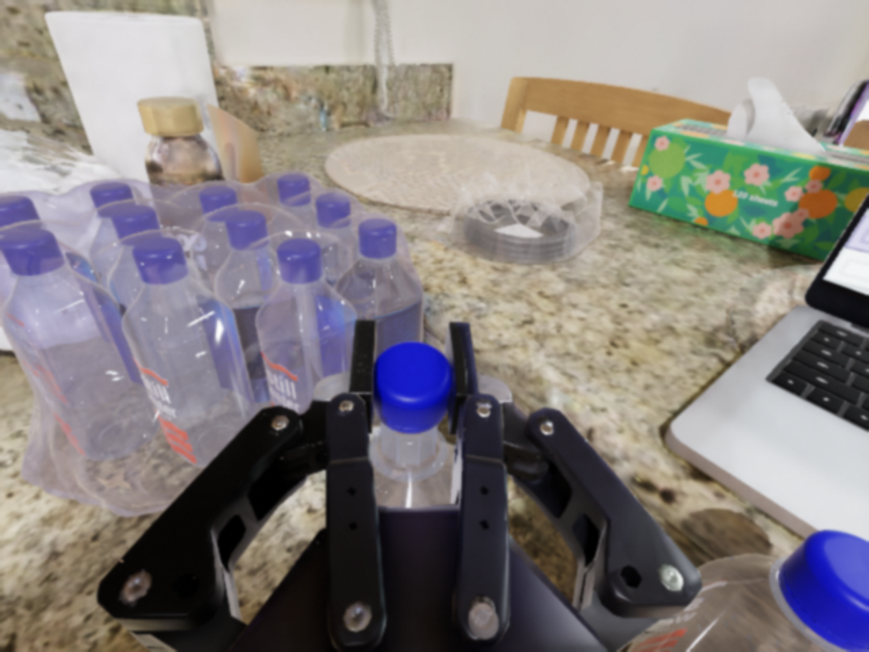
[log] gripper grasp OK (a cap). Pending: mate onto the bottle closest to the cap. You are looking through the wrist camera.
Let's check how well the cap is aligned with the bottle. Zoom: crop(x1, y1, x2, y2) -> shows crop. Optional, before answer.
crop(330, 340, 490, 500)
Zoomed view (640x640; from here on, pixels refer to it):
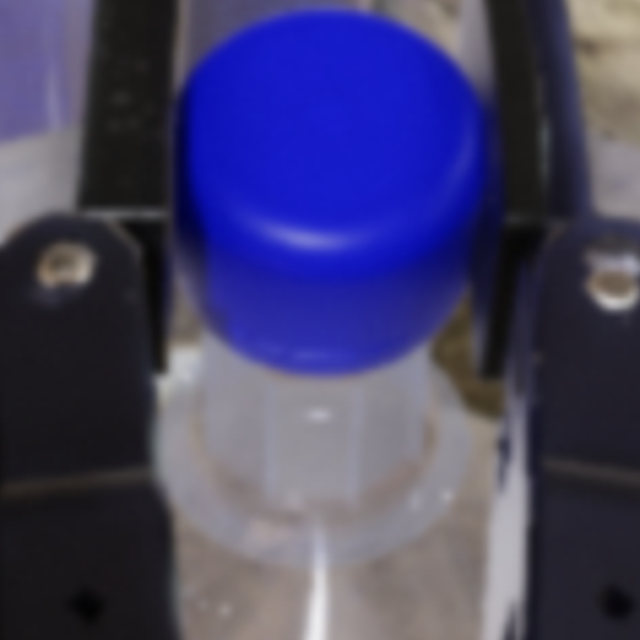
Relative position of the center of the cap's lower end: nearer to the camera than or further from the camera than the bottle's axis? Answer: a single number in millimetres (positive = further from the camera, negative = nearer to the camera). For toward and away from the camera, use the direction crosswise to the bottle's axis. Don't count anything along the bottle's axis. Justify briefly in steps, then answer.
Lower end at (323, 241), bottle at (317, 303)
Gap along the axis ≈ 8.2 mm
Pushed straight on, it lands at (321, 301)
Its miss has a component of 2.4 px further from the camera
Scale that way ≈ 7.38 px/mm
Offset = 2.4 / 7.38 = 0.3 mm
Answer: +0.3
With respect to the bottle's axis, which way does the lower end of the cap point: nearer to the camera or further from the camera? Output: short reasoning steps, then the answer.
Lower end at (323, 241)
20 mm back along its center line: (330, 121)
If it were straight, that would be at (329, 81)
The difference has a component of 34.6 px nearer to the camera
At about 7.17 px/mm, that's 34.6 / 7.17 = 4.8 mm
Its top leans asin(4.8 / 20) = 14° that way, so its lower end points further from the camera
Answer: Further
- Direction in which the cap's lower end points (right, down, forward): [-0.07, 0.66, 0.75]
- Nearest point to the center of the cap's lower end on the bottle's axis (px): (320, 243)
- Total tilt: 14 degrees
